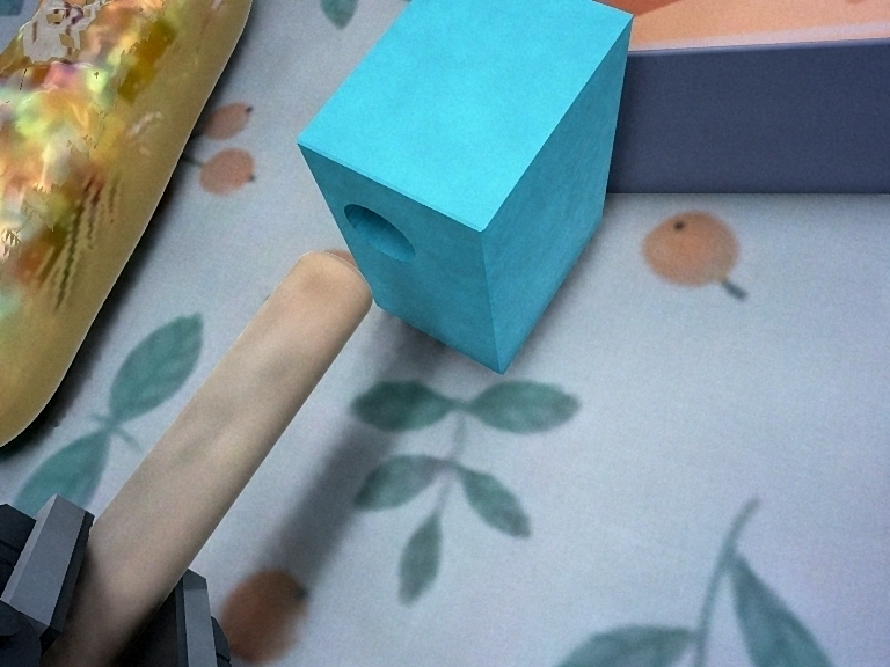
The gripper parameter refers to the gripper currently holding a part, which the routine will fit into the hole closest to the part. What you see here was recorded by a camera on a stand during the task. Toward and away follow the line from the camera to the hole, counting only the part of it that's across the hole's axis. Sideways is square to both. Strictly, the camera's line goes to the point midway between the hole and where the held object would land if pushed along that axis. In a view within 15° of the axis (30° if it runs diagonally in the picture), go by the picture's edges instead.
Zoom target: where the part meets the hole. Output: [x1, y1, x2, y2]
[80, 150, 500, 570]
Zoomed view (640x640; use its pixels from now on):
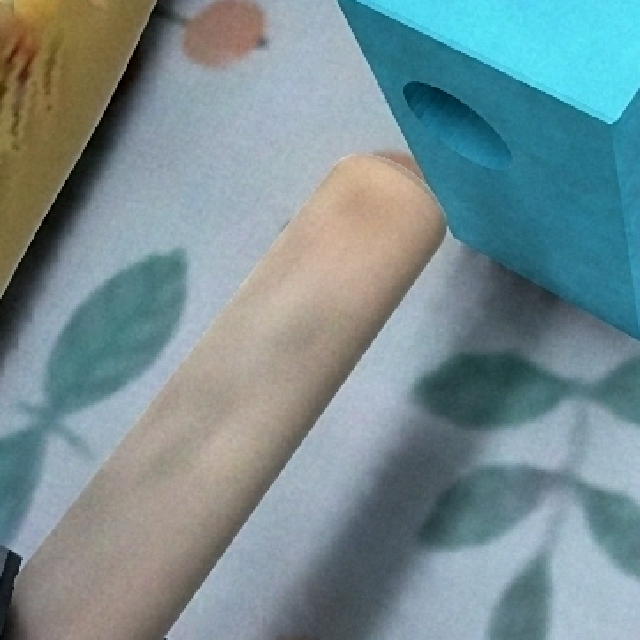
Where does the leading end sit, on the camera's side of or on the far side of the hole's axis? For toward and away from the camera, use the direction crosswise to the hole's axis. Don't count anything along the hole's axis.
Camera's side
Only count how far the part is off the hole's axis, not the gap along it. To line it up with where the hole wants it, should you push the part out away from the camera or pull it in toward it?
Push out
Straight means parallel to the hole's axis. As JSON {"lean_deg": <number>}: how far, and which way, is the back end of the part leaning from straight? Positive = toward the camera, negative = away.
{"lean_deg": 4}
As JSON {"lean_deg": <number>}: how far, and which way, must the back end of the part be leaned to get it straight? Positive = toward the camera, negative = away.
{"lean_deg": -4}
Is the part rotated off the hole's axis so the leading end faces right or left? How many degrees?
0°
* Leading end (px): x=408, y=178
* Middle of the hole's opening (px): x=457, y=127
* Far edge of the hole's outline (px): x=445, y=143
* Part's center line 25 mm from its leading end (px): x=284, y=345
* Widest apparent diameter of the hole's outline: 133 px
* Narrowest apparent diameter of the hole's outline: 44 px
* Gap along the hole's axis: 12.0 mm
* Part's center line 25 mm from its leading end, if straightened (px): x=281, y=346
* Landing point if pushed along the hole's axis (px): x=464, y=104
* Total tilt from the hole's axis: 4°
